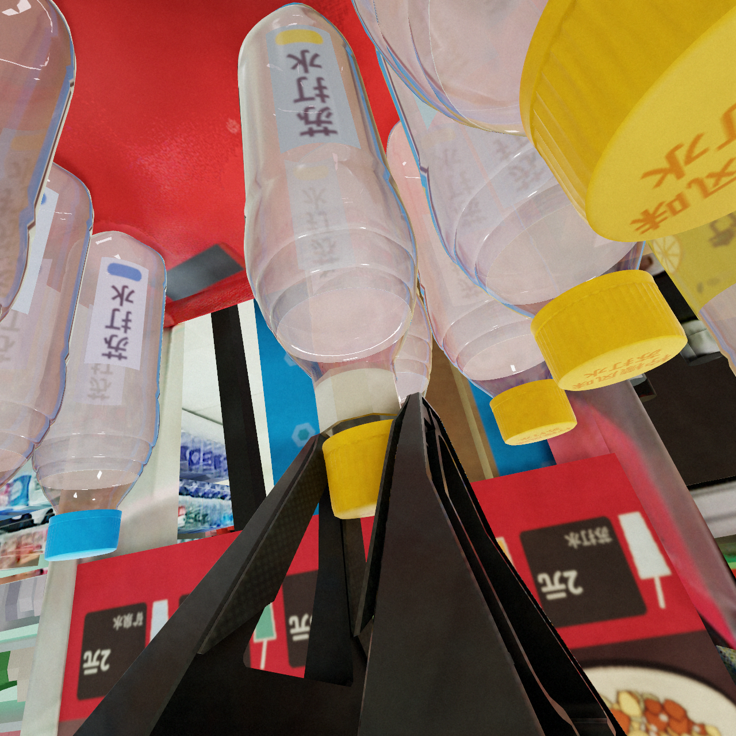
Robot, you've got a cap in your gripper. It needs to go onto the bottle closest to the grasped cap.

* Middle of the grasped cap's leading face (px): [377, 438]
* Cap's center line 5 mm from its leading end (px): [380, 455]
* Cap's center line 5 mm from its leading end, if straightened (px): [380, 455]
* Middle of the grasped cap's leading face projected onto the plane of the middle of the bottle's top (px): [374, 423]
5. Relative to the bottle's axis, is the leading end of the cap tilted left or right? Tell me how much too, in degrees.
0°
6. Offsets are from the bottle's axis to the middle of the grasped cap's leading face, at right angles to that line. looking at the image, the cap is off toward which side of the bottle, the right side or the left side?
the right side
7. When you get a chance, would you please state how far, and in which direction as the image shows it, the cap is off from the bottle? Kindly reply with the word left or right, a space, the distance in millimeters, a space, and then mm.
right 3.2 mm
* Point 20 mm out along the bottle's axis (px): [376, 498]
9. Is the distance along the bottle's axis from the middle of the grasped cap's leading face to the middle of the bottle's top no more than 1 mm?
No
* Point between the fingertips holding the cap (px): [378, 432]
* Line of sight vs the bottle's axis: 74°
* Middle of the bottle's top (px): [364, 428]
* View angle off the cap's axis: 75°
